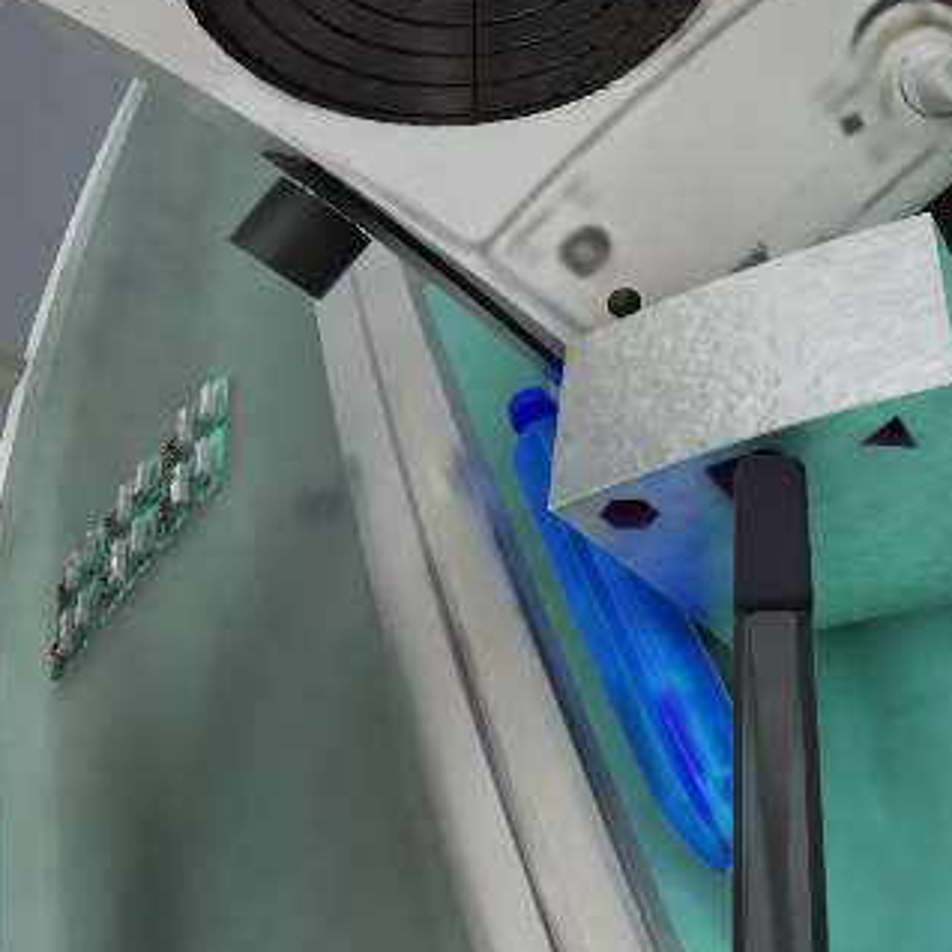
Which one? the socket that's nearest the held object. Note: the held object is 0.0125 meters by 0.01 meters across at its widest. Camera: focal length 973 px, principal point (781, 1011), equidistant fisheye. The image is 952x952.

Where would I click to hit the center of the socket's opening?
(752, 474)

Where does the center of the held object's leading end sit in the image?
(770, 472)

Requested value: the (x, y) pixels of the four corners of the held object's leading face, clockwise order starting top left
(736, 452), (802, 451), (802, 492), (739, 493)

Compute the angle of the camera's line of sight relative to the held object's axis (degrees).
39

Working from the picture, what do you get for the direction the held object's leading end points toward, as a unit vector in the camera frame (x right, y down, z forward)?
[-0.02, -0.94, 0.33]

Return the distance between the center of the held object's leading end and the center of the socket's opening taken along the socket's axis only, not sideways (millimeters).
3.6

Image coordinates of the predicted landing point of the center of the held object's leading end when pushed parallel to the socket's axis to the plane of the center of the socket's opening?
(770, 457)

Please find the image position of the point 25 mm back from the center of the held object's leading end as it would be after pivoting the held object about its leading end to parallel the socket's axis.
(772, 588)

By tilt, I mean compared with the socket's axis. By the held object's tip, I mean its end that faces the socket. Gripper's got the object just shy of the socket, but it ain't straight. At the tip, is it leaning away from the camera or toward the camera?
Away

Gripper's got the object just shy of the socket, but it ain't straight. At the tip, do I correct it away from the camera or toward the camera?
Toward

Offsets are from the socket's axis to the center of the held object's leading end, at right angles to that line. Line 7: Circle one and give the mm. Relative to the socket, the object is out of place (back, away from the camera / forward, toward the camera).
Forward, toward the camera, 5.1 mm

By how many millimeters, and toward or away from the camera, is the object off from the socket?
5.1 mm toward the camera.

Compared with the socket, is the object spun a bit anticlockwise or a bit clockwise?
clockwise

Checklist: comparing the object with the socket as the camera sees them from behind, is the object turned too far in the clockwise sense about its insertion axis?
Yes
